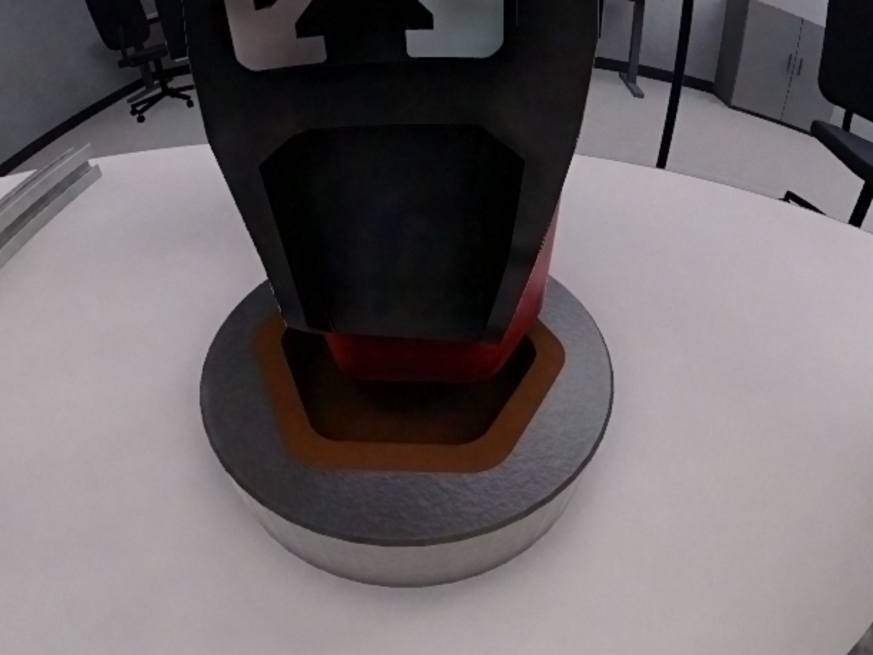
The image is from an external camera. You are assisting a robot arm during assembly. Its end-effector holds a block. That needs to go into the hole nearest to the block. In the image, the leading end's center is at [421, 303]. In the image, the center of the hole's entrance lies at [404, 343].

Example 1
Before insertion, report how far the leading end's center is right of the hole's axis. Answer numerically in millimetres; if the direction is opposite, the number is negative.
3.2
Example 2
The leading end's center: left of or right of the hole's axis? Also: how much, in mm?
3.2 mm right
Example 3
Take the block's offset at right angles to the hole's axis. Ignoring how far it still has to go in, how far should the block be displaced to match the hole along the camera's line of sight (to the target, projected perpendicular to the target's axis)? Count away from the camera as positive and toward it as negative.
-9.1 mm
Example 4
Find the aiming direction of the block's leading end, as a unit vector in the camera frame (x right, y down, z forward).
[0.09, 0.63, 0.77]
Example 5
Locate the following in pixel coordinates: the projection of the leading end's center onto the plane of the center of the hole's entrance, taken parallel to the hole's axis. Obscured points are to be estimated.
[421, 308]
